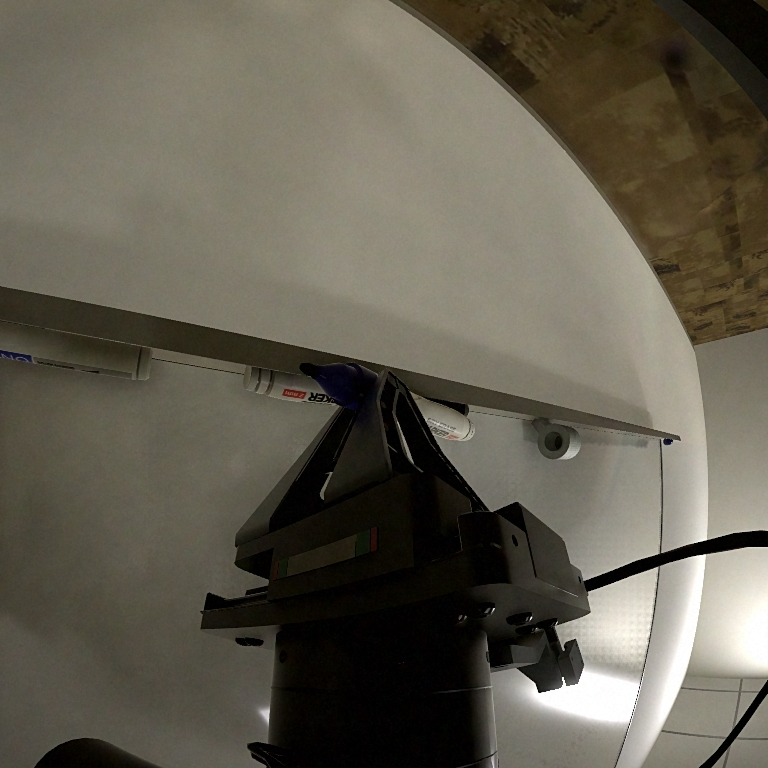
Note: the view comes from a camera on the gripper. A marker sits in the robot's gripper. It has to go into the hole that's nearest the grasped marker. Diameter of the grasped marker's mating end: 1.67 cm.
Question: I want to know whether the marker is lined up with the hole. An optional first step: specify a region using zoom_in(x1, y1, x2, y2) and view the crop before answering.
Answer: zoom_in(370, 330, 630, 590)
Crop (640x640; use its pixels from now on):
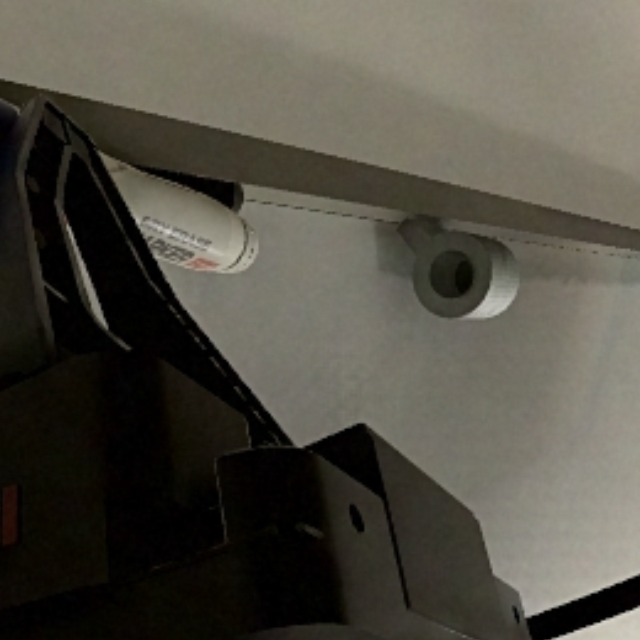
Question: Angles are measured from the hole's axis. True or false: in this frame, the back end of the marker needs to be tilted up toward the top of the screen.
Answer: False
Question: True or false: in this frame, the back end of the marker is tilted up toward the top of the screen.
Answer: True
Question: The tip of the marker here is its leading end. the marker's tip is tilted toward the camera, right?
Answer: no
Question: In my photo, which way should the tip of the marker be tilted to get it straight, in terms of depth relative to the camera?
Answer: Toward the camera
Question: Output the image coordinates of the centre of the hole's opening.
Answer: (451,274)
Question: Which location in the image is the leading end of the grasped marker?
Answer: (234,246)
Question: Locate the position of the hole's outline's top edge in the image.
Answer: (454,249)
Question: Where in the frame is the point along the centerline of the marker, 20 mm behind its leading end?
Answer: (196,232)
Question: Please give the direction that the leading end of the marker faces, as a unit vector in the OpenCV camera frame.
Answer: [0.61, 0.27, 0.75]
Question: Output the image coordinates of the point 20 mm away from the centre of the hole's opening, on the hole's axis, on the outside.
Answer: (433,272)
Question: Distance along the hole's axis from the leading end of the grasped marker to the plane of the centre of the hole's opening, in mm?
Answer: Unclear at this size: about 151 to 189 mm. A closer look would settle it.
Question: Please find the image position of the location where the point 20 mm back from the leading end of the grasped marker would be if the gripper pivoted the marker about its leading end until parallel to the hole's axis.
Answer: (187,240)
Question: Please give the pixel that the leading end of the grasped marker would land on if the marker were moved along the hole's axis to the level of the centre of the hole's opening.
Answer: (451,274)
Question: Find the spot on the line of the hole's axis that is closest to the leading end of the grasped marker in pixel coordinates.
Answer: (234,246)
